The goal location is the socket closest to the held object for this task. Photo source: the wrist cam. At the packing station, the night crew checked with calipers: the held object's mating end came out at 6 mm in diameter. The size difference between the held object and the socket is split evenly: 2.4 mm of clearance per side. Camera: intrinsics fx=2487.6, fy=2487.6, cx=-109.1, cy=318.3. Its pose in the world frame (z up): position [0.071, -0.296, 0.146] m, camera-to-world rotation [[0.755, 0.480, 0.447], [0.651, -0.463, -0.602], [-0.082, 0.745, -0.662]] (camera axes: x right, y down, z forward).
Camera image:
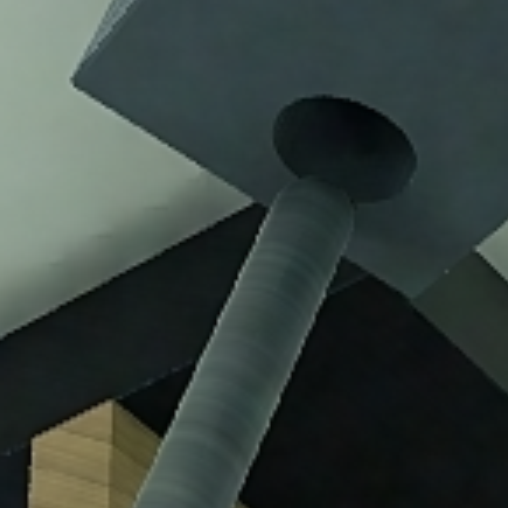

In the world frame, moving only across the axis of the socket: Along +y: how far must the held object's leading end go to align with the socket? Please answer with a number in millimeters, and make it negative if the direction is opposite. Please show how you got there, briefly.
Move right ≈ 0.1 mm, along [0.81, 0.49, 0.31]
Move farther from the camera ≈ -3.6 mm, along [0.55, -0.82, -0.14]
y: 0.1 × 0.49 + -3.6 × -0.82 = 3.0 mm
Answer: 3.0
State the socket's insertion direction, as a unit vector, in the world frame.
[0.19, 0.29, -0.94]
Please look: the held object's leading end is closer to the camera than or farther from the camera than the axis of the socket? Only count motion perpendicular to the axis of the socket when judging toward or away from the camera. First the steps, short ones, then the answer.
Leading end at (325, 188), socket at (343, 150)
Gap along the axis ≈ 1.0 mm
Pushed straight in, it lands at (329, 179)
Its miss has a component of 32.2 px farther from the camera
Scale that way ≈ 8.94 px/mm
Offset = 32.2 / 8.94 = 3.6 mm
Answer: farther
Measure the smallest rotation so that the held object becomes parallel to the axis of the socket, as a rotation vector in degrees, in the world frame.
[0, 0, 0]
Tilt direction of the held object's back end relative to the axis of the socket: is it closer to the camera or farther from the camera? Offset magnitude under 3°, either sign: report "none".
none
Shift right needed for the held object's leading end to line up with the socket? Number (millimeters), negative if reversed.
0.1
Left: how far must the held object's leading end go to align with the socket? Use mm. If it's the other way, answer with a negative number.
-0.1
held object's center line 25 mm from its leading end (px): (207, 453)
